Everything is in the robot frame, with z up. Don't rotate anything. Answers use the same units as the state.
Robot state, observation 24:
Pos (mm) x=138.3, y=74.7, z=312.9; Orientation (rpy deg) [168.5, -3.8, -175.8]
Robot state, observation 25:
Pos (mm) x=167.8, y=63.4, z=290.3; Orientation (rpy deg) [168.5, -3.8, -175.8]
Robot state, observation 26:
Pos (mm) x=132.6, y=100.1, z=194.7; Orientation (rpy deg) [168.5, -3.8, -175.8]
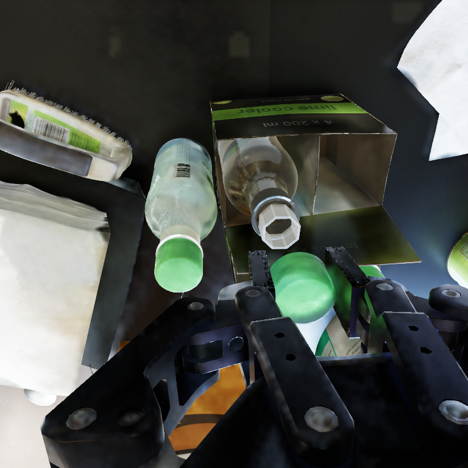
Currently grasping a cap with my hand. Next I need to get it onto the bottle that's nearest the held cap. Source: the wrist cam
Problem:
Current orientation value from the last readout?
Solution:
[168.5, -3.8, -175.8]
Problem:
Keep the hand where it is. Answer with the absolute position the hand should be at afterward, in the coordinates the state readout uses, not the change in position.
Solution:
x=132.6, y=100.1, z=194.7
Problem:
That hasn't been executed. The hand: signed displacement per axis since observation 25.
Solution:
x=-35.2, y=36.7, z=-95.6
